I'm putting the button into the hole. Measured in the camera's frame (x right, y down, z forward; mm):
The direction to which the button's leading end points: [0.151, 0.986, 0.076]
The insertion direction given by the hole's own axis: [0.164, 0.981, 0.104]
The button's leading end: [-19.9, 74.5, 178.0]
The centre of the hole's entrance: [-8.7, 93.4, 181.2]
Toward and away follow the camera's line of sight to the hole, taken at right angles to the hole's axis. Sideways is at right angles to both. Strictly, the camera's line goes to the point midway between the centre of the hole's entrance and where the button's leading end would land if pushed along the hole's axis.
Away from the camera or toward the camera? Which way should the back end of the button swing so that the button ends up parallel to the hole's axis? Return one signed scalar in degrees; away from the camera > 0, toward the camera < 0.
-1
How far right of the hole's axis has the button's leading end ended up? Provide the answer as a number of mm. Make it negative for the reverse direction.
-8.0
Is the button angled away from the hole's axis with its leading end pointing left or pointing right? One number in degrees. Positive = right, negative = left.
-1
